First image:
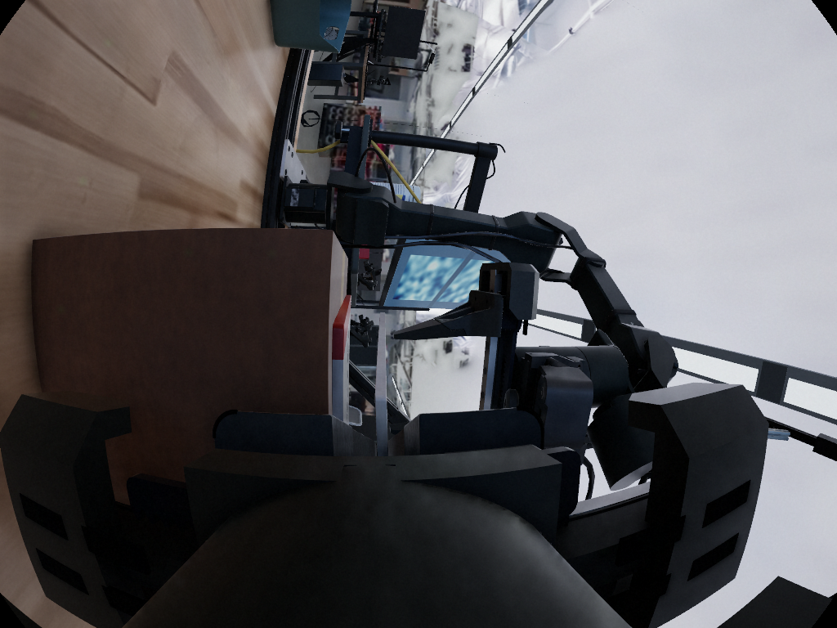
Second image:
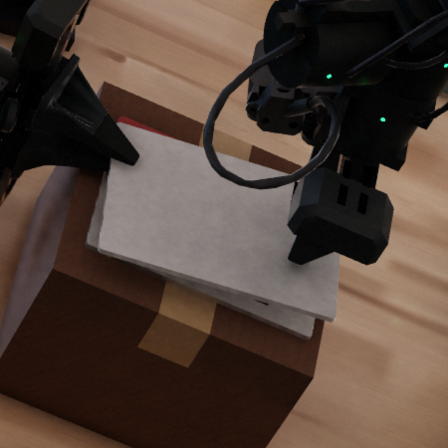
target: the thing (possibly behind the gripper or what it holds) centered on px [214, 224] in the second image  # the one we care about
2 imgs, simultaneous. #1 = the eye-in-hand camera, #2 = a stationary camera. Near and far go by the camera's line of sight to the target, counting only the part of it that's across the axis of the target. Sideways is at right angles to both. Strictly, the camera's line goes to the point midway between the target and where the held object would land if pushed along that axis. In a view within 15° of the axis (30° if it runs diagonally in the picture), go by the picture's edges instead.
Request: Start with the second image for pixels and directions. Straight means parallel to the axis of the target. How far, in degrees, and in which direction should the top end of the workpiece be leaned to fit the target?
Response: 5° to the right
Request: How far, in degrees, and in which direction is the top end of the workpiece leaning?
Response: 5° to the left
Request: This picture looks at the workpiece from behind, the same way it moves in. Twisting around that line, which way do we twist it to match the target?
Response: Clockwise.
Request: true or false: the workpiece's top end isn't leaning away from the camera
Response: false
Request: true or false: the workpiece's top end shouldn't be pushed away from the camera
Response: true
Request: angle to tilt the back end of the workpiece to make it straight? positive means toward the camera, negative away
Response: +2°
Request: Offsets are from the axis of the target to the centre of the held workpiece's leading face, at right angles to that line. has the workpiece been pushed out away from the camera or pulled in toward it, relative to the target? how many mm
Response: pulled in toward the camera, 17.1 mm
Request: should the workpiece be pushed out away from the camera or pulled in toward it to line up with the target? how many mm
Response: pushed out away from the camera, 17.1 mm
